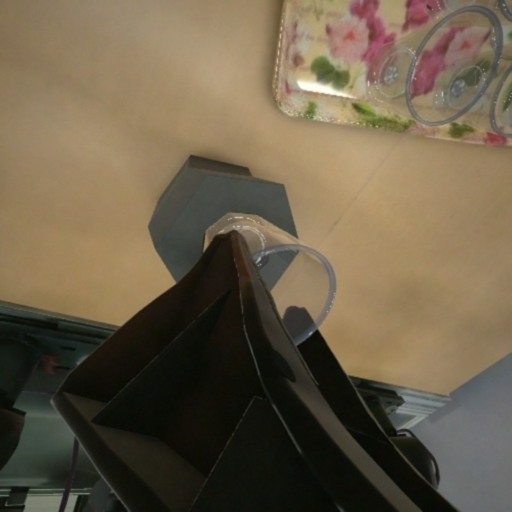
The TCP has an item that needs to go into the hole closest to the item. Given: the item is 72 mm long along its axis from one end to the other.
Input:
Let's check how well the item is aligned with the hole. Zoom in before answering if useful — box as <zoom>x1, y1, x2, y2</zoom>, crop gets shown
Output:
<zoom>150, 130, 340, 320</zoom>
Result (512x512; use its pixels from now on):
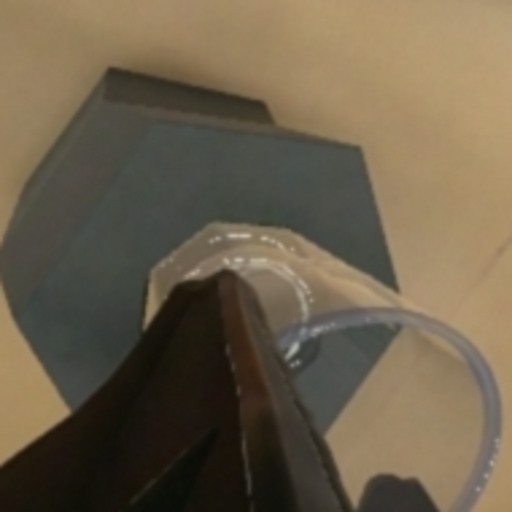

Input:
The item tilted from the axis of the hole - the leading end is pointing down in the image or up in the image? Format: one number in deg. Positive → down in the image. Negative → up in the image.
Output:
-4

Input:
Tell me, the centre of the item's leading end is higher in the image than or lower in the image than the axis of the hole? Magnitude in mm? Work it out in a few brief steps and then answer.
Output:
Leading end at (233, 307), hole at (239, 321)
Gap along the axis ≈ 7.2 mm
Pushed straight in, it lands at (223, 298)
Its miss has a component of 25.4 px up in the image
Scale that way ≈ 3.43 px/mm
Offset = 25.4 / 3.43 = 7.4 mm
Answer: Higher, 7.4 mm

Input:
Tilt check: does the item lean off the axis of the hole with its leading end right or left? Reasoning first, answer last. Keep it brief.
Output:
Leading end at (233, 307)
50 mm back along its center line: (300, 410)
If it were straight, that would be at (327, 388)
The difference has a component of 26.6 px left
At about 4.54 px/mm, that's 26.6 / 4.54 = 5.9 mm
Its tail end leans asin(5.9 / 50) = 7° that way, so its leading end points right
Answer: Right

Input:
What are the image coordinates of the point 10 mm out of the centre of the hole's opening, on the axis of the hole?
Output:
(253, 334)

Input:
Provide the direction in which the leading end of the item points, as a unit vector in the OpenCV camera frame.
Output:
[-0.33, -0.45, 0.83]

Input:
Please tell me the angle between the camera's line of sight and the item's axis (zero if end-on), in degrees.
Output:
29 degrees

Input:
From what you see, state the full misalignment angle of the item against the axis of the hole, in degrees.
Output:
8 degrees
